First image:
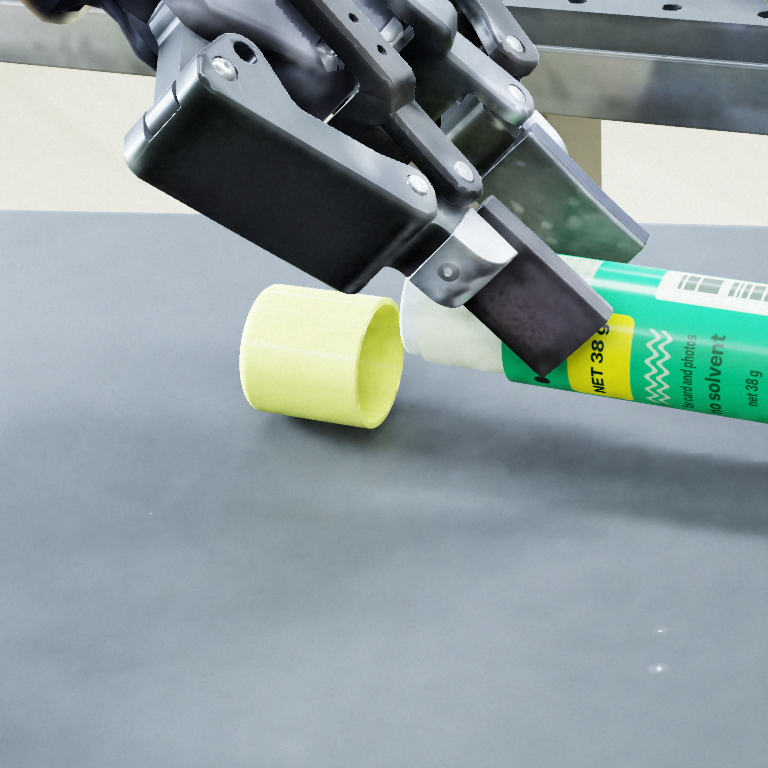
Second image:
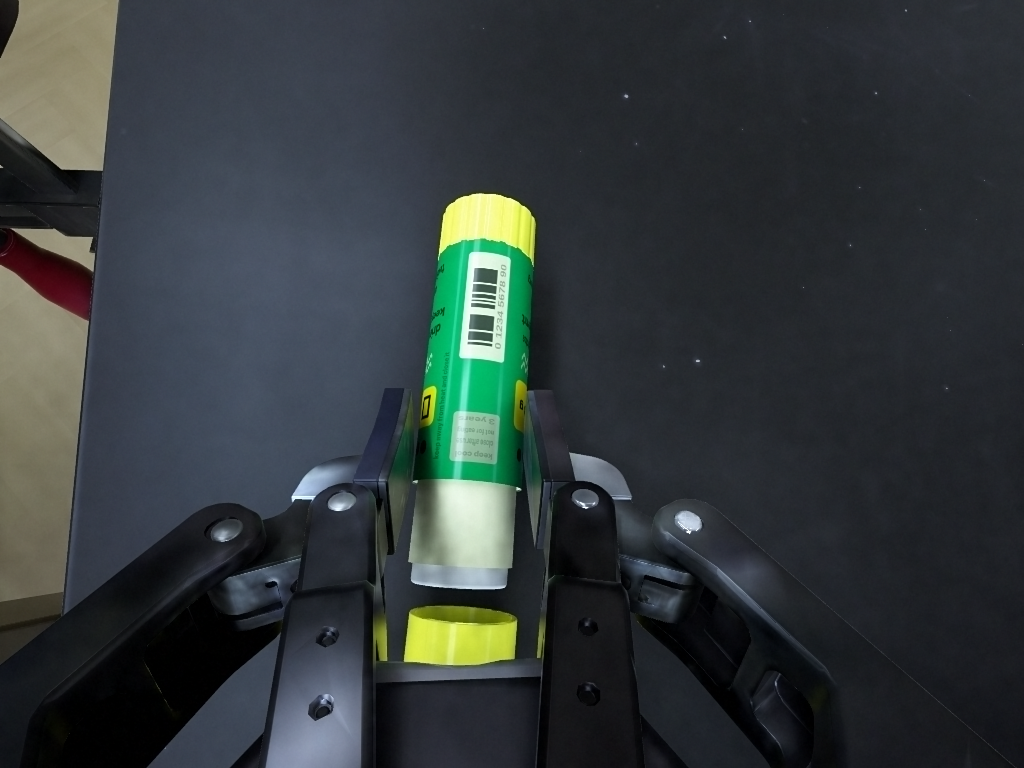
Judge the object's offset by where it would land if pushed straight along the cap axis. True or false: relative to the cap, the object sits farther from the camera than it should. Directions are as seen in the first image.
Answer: False
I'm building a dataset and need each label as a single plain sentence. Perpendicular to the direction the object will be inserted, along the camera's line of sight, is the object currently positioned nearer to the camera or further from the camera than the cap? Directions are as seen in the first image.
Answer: It is positioned nearer to the camera.
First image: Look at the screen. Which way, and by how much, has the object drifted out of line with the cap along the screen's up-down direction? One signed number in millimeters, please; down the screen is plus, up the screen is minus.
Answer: -16 mm
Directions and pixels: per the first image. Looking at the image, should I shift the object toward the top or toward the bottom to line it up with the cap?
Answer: Shift it toward the bottom of the image.
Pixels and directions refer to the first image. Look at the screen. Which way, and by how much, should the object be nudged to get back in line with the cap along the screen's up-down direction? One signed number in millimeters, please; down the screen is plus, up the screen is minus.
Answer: +16 mm
